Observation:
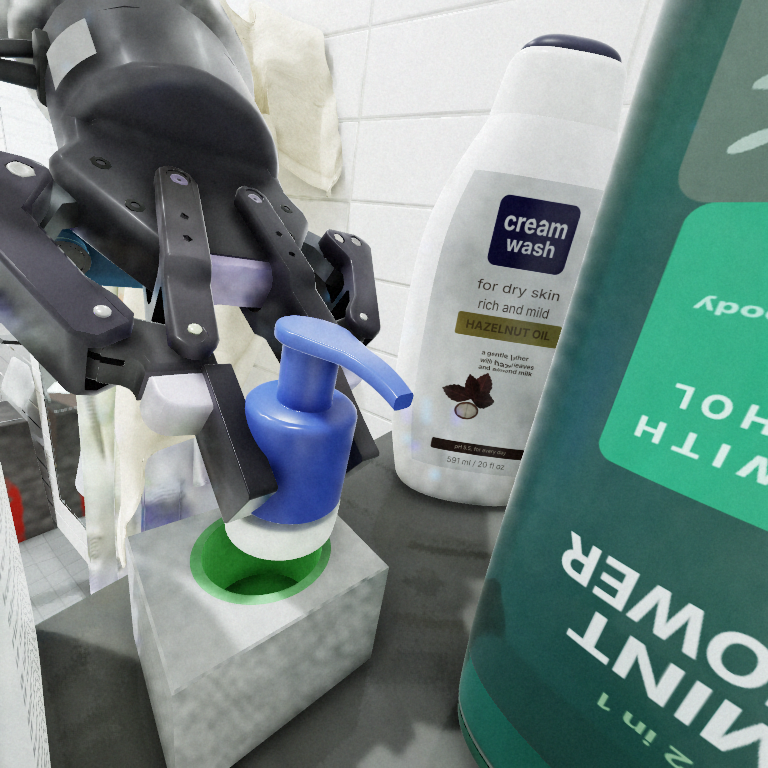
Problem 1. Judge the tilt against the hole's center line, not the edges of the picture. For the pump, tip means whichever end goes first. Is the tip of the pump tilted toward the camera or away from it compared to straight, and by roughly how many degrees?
Away from the camera, 4°

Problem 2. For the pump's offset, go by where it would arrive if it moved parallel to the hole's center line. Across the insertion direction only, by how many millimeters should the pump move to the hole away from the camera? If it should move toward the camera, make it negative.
-4.8 mm

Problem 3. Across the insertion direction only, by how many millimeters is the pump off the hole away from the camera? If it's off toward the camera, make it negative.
+4.8 mm

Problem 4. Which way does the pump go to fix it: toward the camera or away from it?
Toward the camera, 4.8 mm.

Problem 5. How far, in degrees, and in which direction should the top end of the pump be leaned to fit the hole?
4° to the left

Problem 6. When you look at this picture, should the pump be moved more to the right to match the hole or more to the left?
left

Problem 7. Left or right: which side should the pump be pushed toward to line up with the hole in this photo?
left

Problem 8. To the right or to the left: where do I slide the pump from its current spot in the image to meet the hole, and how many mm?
To the left, 4.5 mm
